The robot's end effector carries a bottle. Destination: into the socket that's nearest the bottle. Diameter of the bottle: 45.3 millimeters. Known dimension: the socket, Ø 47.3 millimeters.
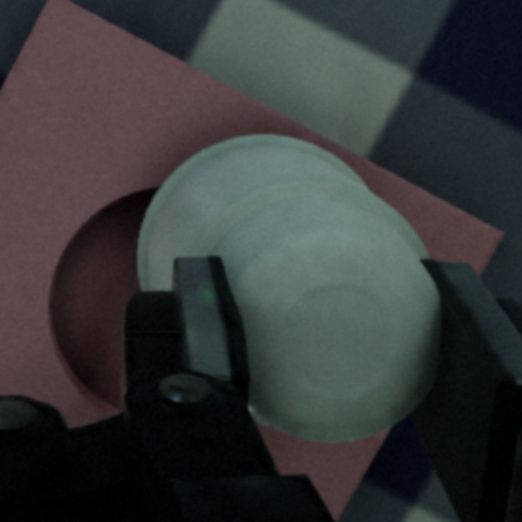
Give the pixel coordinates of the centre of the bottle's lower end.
(260, 257)

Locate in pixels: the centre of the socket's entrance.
(173, 311)

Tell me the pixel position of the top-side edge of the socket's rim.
(174, 185)

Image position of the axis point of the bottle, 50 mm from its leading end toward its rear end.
(308, 308)

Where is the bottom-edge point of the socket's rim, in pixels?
(172, 434)

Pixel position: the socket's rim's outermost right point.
(300, 312)

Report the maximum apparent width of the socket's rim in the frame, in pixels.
252 px

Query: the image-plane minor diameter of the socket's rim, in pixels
246 px

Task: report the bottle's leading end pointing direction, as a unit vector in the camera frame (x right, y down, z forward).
[0.07, -0.12, 0.99]

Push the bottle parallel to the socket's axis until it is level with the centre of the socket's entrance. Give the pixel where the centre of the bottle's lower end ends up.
(257, 255)

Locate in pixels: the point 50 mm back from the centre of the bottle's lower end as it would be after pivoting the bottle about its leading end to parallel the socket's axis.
(309, 295)

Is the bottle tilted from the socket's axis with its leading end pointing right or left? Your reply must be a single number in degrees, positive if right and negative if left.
0

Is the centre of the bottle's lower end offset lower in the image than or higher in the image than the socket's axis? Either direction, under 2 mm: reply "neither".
Higher

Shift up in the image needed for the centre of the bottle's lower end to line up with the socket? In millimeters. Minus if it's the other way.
-10.6

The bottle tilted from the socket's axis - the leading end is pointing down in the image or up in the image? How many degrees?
Up, 2°

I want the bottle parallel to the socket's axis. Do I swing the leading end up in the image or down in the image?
Down

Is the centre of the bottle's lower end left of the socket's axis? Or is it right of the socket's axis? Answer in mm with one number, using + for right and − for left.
15.5

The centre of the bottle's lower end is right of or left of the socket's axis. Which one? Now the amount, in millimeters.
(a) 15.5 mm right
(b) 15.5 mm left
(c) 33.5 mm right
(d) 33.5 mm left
a
